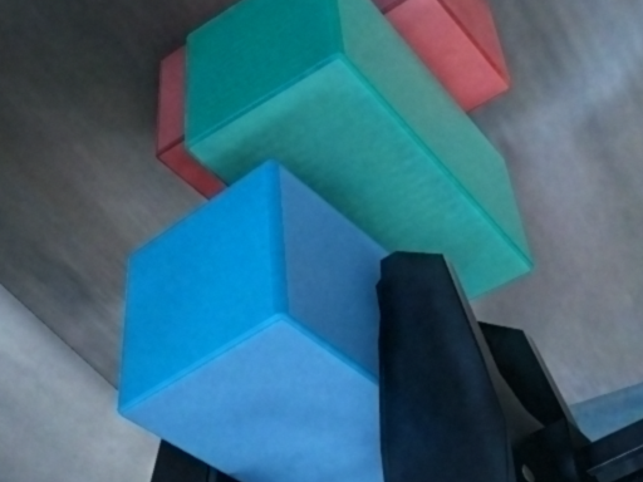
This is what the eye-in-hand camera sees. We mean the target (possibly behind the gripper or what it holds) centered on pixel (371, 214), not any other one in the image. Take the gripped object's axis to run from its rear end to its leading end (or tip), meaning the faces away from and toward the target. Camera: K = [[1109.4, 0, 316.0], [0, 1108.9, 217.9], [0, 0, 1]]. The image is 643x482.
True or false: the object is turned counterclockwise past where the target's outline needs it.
True

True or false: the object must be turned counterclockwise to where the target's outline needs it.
False

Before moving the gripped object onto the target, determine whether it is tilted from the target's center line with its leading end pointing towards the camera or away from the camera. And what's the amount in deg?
1° away

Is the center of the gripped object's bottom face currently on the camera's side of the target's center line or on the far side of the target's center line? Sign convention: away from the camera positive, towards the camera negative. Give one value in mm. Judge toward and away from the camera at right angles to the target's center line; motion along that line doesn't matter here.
2.5

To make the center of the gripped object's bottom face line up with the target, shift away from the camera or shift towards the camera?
towards

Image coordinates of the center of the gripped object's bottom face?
(334, 307)

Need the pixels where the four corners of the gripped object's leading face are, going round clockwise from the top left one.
(125, 254), (272, 153), (517, 353), (381, 424)

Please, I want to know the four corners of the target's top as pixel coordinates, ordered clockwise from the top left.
(178, 147), (341, 48), (539, 272), (394, 340)

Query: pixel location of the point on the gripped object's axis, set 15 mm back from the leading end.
(341, 386)

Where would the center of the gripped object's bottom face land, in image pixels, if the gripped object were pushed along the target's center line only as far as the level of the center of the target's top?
(326, 229)
